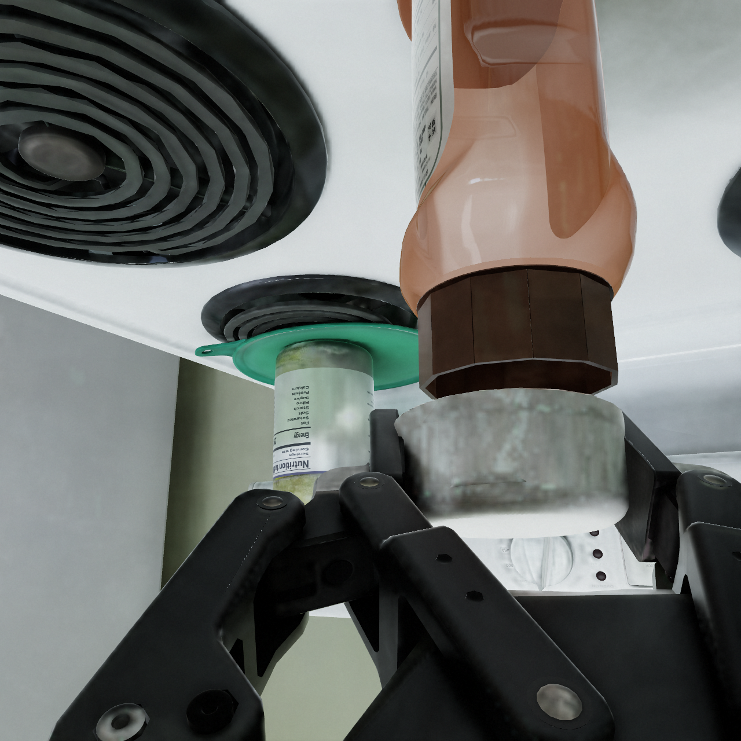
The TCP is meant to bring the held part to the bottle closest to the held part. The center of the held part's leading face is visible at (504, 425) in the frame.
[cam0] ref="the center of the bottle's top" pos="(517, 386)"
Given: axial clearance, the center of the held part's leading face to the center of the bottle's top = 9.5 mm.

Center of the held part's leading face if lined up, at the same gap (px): (519, 425)
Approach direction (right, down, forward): [0.01, -0.96, 0.28]
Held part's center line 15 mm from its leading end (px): (508, 487)
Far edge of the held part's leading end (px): (507, 453)

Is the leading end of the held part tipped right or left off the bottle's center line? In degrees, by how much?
Left, 1°
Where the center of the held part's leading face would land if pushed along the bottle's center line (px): (502, 387)
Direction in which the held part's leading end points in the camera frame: [0.01, -0.93, 0.37]

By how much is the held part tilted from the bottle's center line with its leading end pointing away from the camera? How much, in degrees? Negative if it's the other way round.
6

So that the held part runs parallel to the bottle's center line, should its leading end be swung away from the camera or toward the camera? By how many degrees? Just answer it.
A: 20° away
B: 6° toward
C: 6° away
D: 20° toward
B
